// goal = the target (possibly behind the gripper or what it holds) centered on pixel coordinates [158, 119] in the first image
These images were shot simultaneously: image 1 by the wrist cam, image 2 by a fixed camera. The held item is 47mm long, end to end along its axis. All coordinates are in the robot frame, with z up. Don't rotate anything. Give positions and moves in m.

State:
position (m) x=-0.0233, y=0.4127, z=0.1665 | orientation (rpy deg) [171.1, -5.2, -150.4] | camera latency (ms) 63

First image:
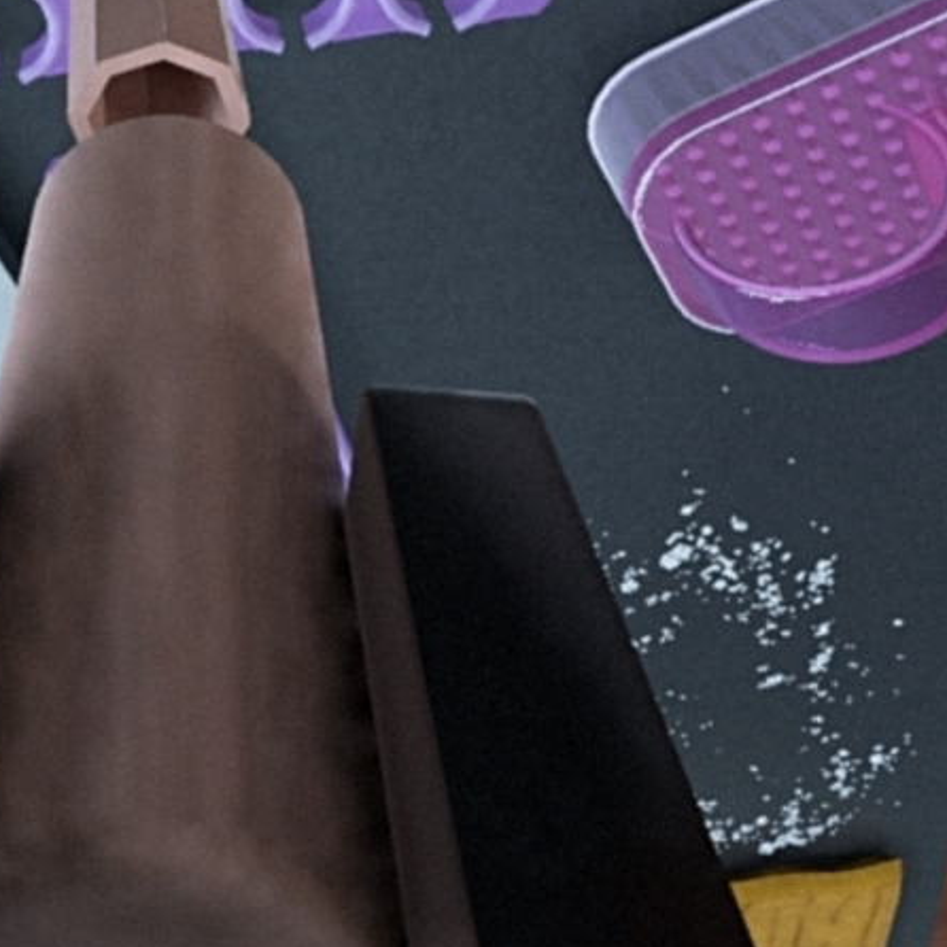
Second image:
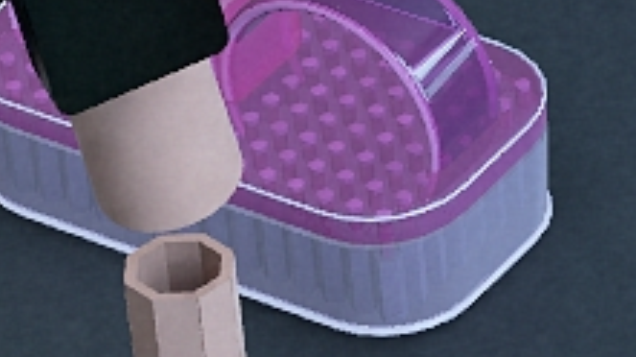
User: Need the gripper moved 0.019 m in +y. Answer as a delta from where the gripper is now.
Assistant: x=0.0000, y=0.0190, z=0.0000
